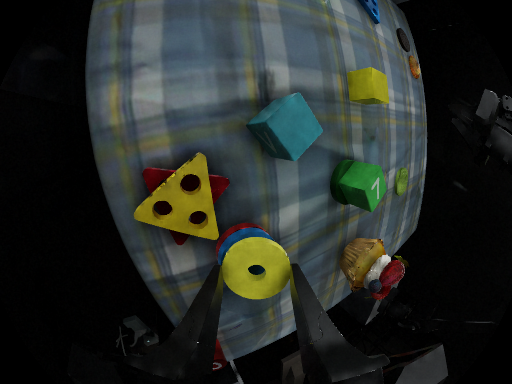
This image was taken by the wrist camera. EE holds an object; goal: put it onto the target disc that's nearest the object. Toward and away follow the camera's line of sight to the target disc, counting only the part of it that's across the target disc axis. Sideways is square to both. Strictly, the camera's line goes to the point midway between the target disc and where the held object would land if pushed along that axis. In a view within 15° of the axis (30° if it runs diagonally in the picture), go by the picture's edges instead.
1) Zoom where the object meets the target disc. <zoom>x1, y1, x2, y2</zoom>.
<zoom>190, 210, 300, 320</zoom>
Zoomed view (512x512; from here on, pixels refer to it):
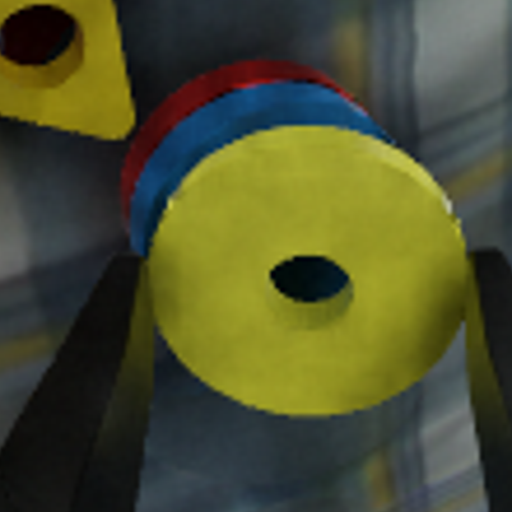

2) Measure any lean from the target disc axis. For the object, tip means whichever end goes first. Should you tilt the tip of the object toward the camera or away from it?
toward

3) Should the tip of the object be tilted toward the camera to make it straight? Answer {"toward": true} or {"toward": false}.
{"toward": true}

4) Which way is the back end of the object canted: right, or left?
It's canted left.

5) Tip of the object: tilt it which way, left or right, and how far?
18° to the left
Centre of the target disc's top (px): (281, 230)
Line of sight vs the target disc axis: 41°
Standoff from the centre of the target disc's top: 11 mm
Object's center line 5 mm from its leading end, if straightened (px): (324, 285)
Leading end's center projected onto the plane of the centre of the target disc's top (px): (280, 226)
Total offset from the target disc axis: 1 mm
